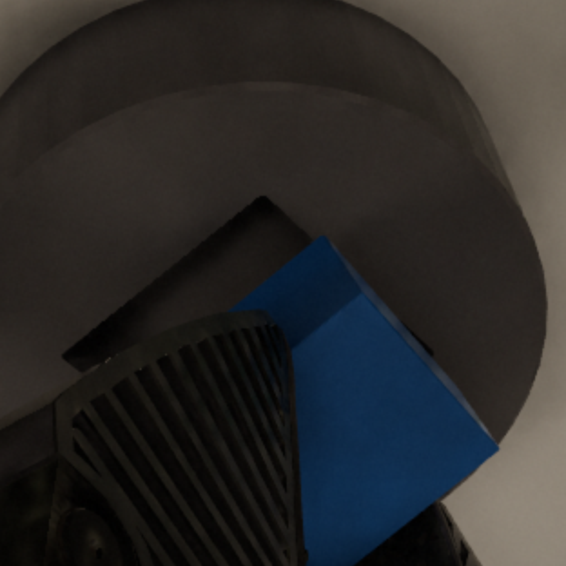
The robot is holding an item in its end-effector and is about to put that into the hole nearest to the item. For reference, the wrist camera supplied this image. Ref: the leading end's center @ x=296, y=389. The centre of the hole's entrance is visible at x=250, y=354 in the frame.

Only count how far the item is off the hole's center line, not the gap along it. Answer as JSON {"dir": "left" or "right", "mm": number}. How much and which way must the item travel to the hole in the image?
{"dir": "left", "mm": 3.9}
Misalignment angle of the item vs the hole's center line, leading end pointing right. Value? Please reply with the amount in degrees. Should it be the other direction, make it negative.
-10
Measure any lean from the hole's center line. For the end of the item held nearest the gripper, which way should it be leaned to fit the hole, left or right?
left
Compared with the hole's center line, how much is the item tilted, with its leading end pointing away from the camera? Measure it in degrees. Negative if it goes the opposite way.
5
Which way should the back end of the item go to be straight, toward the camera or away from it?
Away from the camera, by 5°.
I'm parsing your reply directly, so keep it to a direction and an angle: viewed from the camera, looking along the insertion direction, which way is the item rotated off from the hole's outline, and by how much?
clockwise 5°
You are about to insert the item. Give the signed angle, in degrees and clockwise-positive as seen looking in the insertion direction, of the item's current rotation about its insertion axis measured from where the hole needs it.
+5°
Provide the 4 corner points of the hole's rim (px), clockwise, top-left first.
x=59, y=356, x=263, y=193, x=436, y=353, x=240, y=496
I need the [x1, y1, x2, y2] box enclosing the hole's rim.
[59, 193, 436, 496]
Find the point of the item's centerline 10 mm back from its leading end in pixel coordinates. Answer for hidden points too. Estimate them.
x=326, y=444
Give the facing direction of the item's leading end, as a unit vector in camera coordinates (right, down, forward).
[-0.28, -0.46, 0.84]
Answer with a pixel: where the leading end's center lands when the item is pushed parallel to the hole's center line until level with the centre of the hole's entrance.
x=288, y=347
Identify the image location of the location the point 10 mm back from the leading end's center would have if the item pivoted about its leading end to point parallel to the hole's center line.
x=308, y=456
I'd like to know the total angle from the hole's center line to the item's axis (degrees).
12
